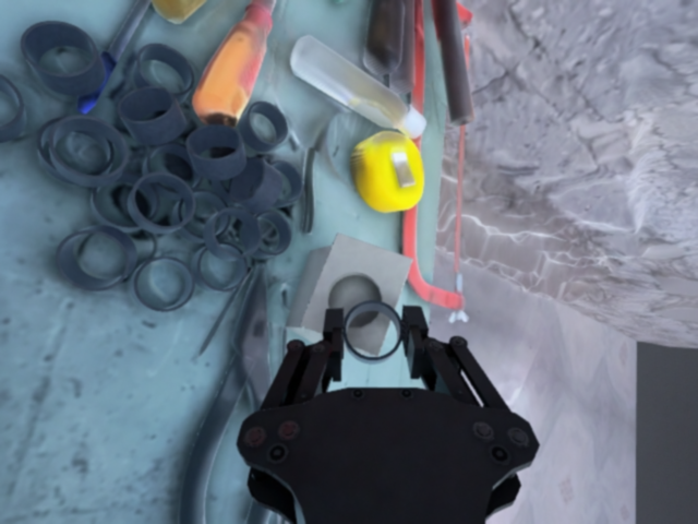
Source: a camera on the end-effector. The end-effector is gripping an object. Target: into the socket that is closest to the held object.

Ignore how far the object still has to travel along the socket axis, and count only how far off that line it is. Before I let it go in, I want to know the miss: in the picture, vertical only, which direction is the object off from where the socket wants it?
Down
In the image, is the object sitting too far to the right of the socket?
Yes
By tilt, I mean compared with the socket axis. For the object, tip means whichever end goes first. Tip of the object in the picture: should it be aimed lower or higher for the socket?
higher
